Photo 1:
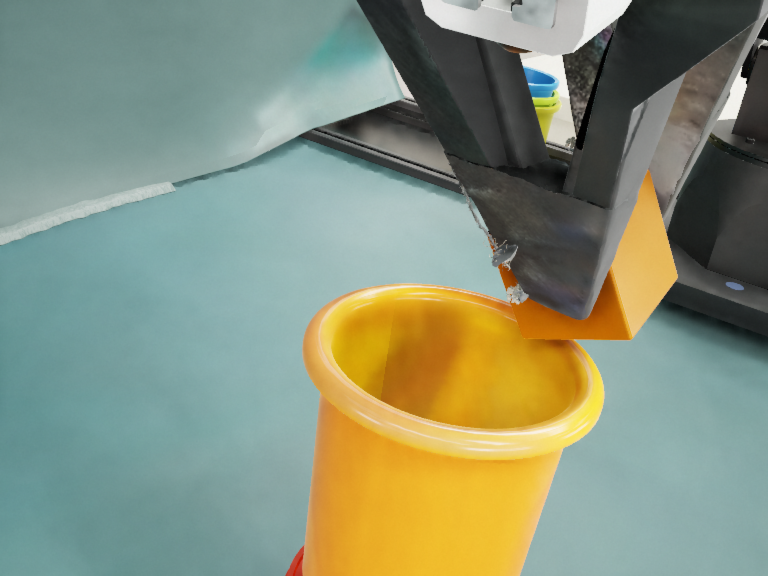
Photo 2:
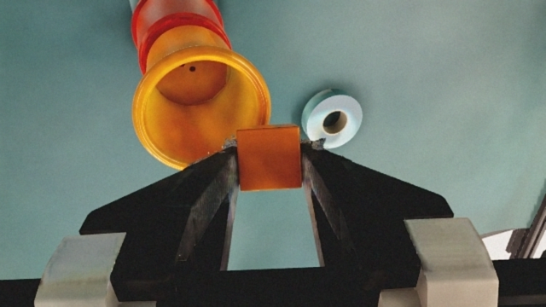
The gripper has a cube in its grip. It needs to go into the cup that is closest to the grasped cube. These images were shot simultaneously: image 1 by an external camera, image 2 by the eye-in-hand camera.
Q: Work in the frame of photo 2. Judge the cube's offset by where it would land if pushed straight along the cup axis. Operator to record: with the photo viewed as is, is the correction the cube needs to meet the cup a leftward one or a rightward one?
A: Leftward

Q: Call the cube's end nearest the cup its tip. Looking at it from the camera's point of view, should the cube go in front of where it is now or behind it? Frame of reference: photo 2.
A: front

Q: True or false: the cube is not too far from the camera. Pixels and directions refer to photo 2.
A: False

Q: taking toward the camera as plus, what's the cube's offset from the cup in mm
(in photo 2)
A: -24 mm

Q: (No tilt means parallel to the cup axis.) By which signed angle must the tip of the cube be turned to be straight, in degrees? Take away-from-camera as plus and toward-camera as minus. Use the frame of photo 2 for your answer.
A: -29.2°

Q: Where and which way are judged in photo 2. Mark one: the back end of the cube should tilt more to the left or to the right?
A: right

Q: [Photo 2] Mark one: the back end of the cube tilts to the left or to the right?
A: left
